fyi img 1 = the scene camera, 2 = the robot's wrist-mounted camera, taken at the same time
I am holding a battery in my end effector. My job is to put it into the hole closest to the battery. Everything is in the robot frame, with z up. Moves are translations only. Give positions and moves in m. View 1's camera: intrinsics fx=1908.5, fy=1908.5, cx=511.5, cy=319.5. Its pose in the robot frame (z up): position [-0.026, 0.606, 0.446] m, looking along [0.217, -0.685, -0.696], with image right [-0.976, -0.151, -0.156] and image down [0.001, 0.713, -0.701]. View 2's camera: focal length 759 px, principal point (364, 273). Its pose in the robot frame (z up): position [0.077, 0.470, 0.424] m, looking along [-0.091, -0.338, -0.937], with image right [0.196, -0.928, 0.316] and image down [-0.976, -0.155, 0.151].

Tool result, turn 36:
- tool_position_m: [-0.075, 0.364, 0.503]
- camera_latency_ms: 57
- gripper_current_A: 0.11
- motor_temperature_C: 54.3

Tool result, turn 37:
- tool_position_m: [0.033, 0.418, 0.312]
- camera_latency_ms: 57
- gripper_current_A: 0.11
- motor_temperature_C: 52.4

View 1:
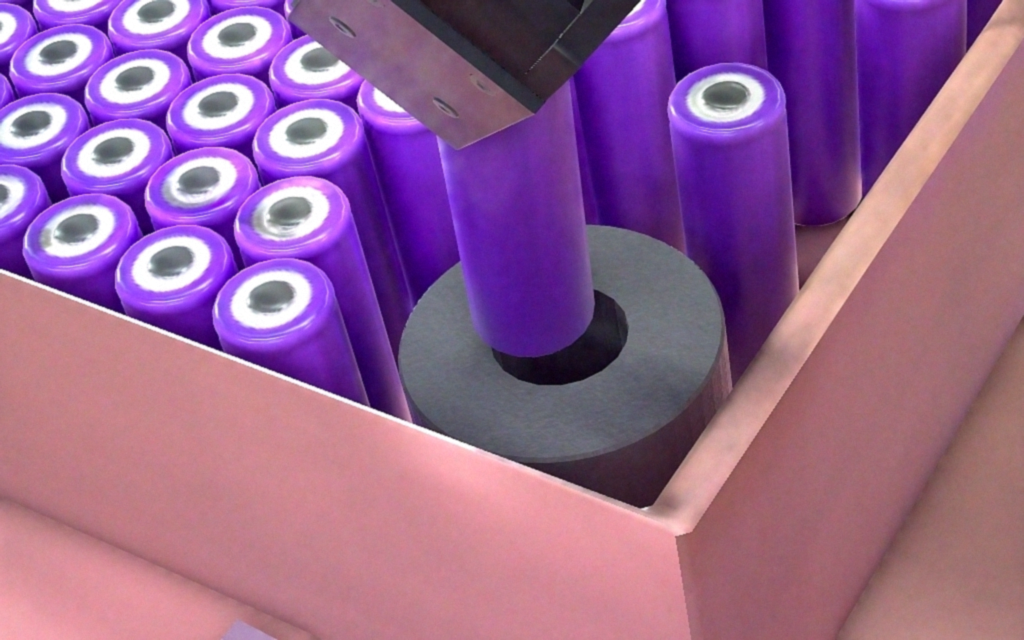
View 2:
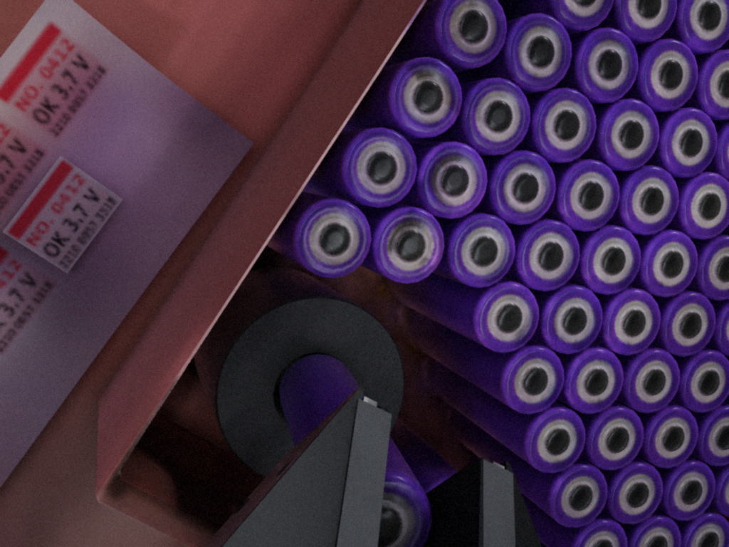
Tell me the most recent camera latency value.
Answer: 57 ms
